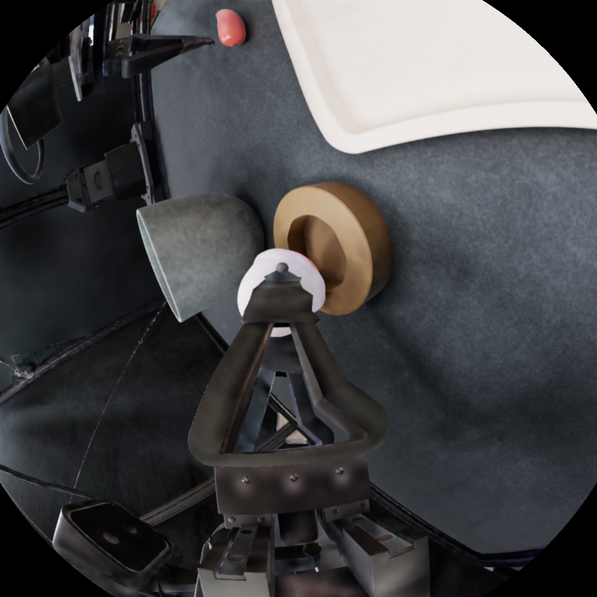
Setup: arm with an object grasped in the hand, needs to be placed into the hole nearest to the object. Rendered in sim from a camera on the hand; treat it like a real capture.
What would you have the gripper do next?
Tilt the object's back end 22 degrees toward the top of the picture and 7 degrees to the far side, pivoting on its leading end. Shift the object 4.3 mm toward the top of the picture and 11.5 mm to the near side. Then guide it straight in.
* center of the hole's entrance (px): (313, 254)
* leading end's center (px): (296, 271)
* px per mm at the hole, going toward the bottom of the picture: 1.7
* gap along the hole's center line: 8.1 mm
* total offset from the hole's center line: 12.3 mm
